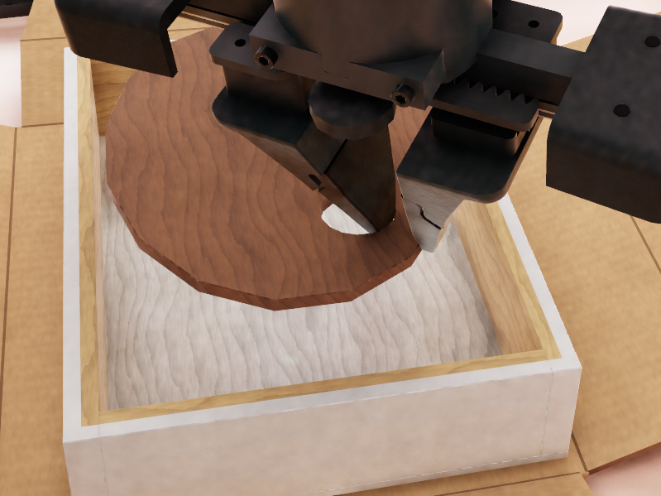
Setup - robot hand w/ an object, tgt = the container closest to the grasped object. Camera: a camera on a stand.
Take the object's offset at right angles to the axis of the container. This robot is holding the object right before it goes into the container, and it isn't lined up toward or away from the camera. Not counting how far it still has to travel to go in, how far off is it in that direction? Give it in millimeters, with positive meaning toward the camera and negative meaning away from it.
+5 mm
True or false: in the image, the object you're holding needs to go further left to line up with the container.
False
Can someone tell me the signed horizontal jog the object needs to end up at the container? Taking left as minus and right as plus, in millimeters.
+3 mm
